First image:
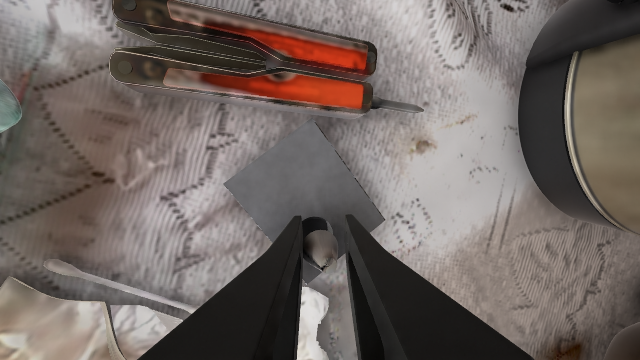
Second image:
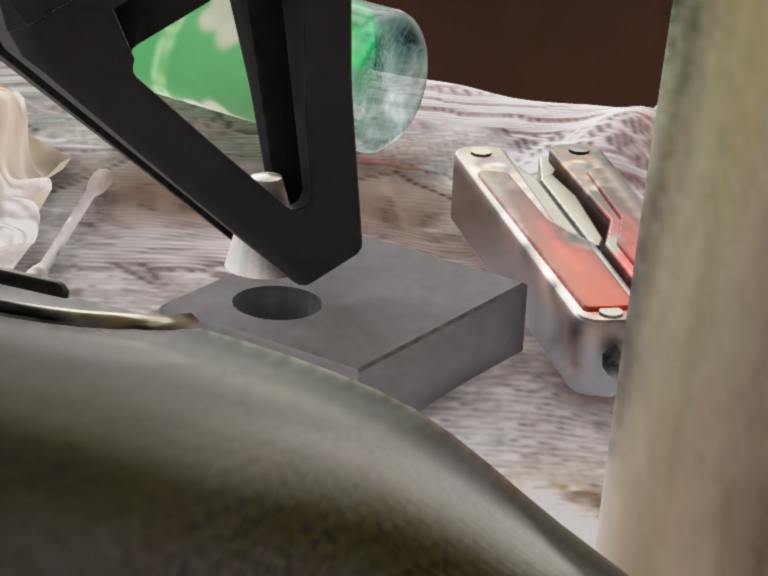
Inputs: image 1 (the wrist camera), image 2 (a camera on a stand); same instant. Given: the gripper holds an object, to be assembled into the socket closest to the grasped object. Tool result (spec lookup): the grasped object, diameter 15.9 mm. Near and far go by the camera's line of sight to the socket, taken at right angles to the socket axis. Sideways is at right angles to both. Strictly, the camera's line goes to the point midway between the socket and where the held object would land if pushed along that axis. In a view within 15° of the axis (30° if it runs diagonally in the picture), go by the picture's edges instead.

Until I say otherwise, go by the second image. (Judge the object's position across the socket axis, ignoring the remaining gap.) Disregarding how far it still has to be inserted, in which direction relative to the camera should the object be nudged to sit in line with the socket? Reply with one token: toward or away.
away

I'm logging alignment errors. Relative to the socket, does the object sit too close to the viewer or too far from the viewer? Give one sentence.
It sits too close to the viewer.

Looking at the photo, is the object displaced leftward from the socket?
Yes

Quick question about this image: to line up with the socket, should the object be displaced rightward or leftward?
It should be displaced rightward.

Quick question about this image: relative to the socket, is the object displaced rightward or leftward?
It's displaced leftward.

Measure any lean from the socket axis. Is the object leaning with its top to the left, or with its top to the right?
Top to the left

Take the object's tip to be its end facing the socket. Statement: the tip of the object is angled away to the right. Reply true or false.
true

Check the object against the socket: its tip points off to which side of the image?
Right
